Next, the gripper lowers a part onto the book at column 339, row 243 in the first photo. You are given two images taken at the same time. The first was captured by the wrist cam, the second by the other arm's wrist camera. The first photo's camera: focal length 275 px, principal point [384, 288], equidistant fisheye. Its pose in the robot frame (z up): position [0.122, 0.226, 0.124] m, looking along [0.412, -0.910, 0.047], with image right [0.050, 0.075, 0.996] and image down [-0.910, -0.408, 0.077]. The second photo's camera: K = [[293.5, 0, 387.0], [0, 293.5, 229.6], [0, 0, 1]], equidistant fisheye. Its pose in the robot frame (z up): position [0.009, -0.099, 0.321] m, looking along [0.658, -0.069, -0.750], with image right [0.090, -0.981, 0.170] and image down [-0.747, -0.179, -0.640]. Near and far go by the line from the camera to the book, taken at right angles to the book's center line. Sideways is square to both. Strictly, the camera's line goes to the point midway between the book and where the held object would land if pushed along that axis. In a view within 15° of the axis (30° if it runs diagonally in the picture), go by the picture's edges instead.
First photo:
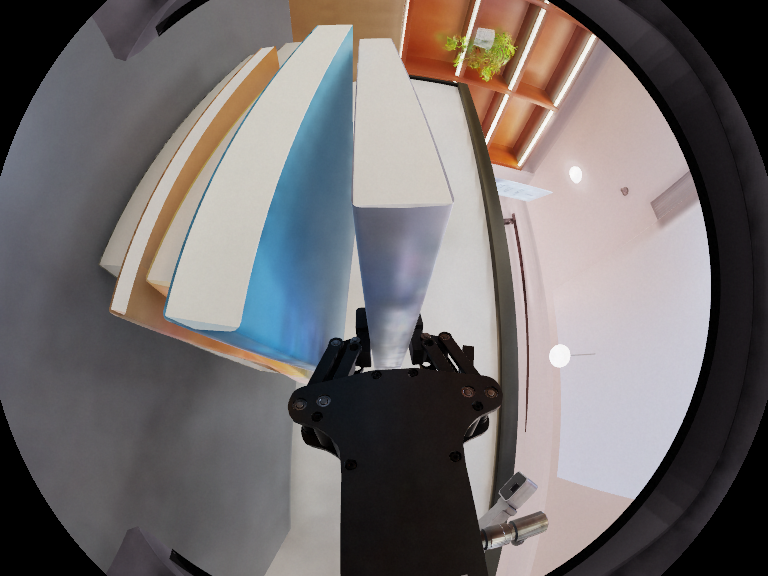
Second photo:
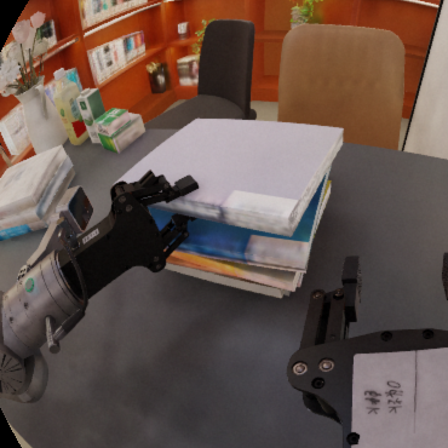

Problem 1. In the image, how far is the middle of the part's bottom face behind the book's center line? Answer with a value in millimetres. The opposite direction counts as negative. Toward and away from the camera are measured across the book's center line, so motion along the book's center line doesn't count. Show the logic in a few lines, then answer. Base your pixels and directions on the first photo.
The first photo: leading end at [366, 232], book at [339, 243]
The second photo: leading end at [228, 167], book at [223, 186]
Let g be the gap along the axis, d the offset away from the first photo's camera, and s the offset downward in the first photo
s ≈ -9.1 mm
In the first photo it looks 18.7 mm out along the axis: 0.99 g + 0.13 d = 18.7
In the second photo it looks 11.9 mm across the axis (right is positive): 1.0 d - 0.07 s = 11.9
Solving: g = 17.4 mm, d = 11.3 mm
Final answer: 11.3
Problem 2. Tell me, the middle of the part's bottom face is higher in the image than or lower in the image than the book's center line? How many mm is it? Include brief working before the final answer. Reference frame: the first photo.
Leading end at [366, 232], book at [339, 243]
Gap along the axis ≈ 17.5 mm
Pushed straight on, it lands at [342, 230]
Its miss has a component of 13.1 px toward the top of the picture
Scale that way ≈ 1.44 px/mm
Offset = 13.1 / 1.44 = 9.1 mm
Final answer: Higher, 9.1 mm
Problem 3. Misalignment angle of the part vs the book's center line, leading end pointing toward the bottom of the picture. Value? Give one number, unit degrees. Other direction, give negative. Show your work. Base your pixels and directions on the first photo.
Leading end at [366, 232]
20 mm back along its center line: [395, 230]
If it were straight, that would be at [395, 234]
The difference has a component of 3.5 px toward the top of the picture
At about 1.4 px/mm, that's 3.5 / 1.4 = 2.5 mm
Its tail end leans asin(2.5 / 20) = 7° that way, so its leading end points toward the bottom of the picture
Final answer: 7
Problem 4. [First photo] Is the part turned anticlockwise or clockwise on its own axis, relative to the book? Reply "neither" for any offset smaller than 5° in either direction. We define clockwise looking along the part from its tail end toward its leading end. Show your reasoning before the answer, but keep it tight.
Across its leading end, its midline runs from [365, 160] to [371, 351]
Matched to the book, that would run from [364, 151] to [371, 354]
So it's rolled about 7° clockwise
Final answer: Clockwise
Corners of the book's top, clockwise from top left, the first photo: [353, 23], [355, 230], [340, 376], [238, 332]
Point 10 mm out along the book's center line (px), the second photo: [221, 180]
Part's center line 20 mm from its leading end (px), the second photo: [225, 152]
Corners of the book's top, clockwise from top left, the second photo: [179, 141], [332, 153], [304, 262], [115, 229]
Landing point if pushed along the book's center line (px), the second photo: [231, 179]
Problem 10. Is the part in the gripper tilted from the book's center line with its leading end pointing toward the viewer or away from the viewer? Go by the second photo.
Toward
